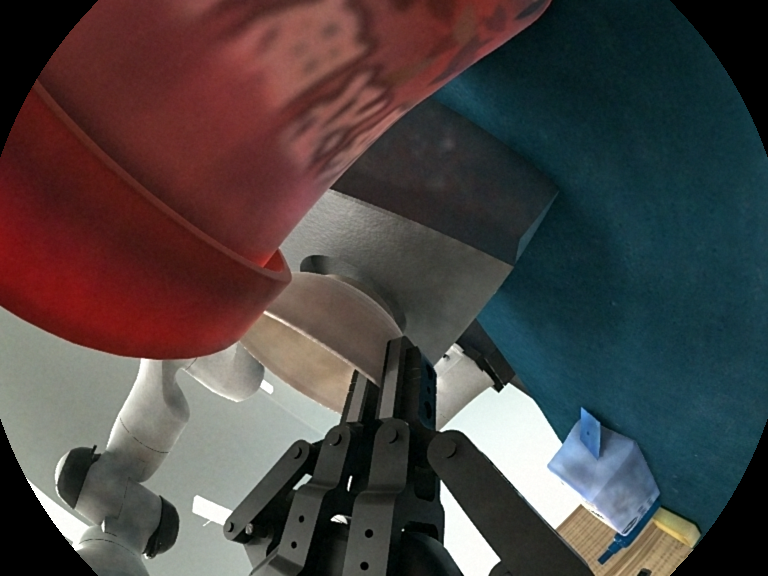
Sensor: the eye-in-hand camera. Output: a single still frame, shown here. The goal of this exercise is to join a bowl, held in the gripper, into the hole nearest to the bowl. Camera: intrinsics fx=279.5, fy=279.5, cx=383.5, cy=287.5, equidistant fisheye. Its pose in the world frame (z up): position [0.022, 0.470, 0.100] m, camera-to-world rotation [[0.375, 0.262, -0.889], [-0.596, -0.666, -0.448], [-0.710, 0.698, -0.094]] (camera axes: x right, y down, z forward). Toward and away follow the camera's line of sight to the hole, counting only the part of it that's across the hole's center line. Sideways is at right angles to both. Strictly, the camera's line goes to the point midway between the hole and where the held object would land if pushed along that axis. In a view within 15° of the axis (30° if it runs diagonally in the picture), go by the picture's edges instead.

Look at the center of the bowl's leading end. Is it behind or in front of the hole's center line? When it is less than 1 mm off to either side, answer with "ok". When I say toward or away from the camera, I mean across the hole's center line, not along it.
in front
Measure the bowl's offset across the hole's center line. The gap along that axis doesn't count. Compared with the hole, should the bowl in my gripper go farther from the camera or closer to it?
It should go farther from the camera.
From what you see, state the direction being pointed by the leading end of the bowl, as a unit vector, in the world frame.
[-0.55, -0.05, -0.83]
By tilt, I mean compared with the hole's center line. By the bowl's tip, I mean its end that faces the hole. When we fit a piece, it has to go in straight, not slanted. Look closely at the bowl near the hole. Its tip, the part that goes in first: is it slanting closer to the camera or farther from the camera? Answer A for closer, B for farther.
B
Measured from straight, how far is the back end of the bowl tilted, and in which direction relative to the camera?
6°, toward the camera
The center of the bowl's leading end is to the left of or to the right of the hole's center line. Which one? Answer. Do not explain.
right
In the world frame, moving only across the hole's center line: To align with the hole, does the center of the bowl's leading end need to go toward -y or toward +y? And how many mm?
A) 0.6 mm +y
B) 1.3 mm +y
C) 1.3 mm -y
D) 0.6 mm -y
B
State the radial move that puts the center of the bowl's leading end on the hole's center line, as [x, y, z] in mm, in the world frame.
[-5.6, 1.3, 3.0]
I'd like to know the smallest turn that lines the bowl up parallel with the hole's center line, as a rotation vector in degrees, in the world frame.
[3, -5, -1]
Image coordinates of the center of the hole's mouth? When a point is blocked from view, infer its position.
(351, 301)
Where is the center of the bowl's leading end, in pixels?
(354, 308)
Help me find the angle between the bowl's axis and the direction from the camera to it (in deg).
61
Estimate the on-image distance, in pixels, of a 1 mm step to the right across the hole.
1.6
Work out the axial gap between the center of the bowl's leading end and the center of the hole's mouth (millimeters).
4.9
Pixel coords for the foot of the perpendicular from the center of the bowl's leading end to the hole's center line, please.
(347, 307)
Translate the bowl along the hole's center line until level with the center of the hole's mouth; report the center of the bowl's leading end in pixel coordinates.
(358, 302)
